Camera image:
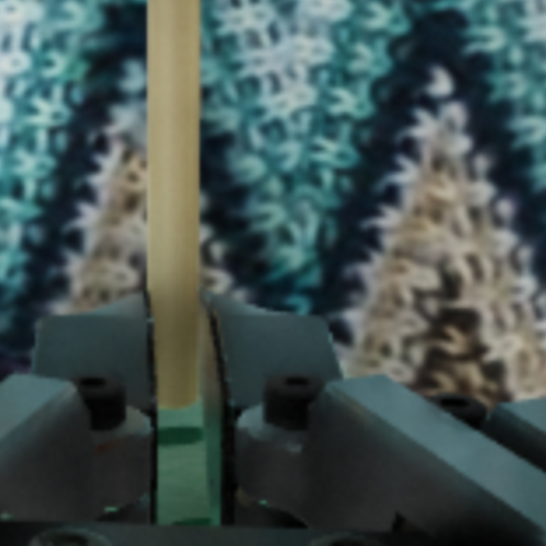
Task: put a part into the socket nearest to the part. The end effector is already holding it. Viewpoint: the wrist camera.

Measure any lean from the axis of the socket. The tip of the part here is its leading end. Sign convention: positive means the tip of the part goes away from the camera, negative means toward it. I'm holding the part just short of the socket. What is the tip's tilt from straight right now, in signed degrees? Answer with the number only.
-3.3
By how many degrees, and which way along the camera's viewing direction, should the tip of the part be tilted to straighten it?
3.3° away from the camera
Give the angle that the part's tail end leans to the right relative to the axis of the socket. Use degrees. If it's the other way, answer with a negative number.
4.8
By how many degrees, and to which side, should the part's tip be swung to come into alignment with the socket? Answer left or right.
4.8 degrees, right
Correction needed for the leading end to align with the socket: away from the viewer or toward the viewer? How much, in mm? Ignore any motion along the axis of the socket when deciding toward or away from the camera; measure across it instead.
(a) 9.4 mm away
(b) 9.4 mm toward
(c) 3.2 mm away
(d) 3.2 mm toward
c
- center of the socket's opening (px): [175, 436]
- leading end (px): [172, 405]
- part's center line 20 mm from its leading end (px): [173, 236]
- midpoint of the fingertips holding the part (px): [172, 303]
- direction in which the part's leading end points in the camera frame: [-0.01, 1.00, -0.06]
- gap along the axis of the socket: 4.7 mm
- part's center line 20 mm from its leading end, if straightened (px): [159, 238]
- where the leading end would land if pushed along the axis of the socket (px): [175, 444]
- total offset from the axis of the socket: 3.2 mm
